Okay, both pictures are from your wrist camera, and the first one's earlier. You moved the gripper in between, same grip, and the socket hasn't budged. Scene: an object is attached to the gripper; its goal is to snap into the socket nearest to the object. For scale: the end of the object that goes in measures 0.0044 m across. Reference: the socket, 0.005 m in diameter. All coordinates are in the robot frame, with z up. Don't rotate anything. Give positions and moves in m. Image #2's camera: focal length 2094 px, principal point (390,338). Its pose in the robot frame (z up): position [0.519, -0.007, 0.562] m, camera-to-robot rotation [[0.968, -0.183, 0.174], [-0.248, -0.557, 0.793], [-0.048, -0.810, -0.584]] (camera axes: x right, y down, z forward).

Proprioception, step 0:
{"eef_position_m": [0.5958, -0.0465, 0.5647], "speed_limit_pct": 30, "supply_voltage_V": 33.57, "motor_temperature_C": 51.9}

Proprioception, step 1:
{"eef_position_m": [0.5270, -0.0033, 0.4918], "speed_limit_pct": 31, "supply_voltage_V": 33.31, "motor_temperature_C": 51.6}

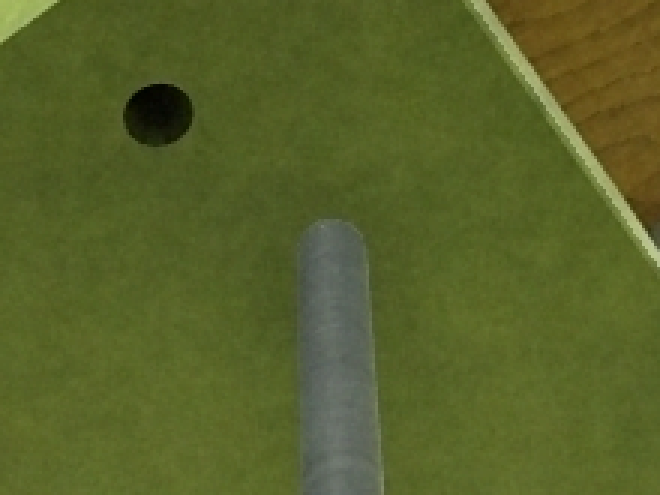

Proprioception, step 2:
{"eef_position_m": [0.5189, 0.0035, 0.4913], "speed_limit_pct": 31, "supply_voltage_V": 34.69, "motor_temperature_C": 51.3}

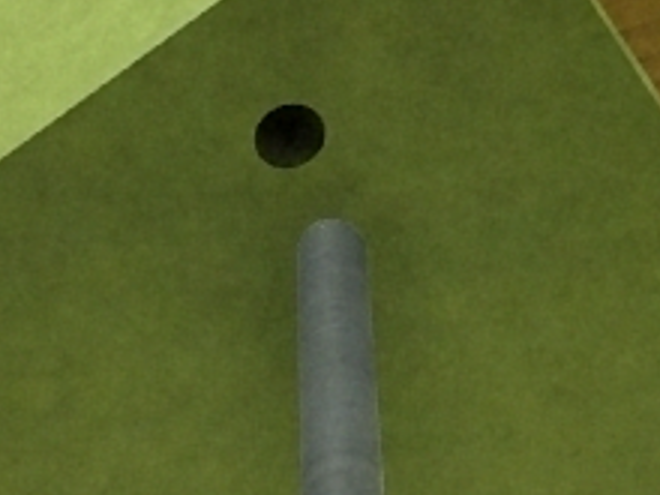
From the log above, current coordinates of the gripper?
[0.5189, 0.0035, 0.4913]
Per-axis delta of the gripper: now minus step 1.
[-0.0081, 0.0068, -0.0005]
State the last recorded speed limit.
31%
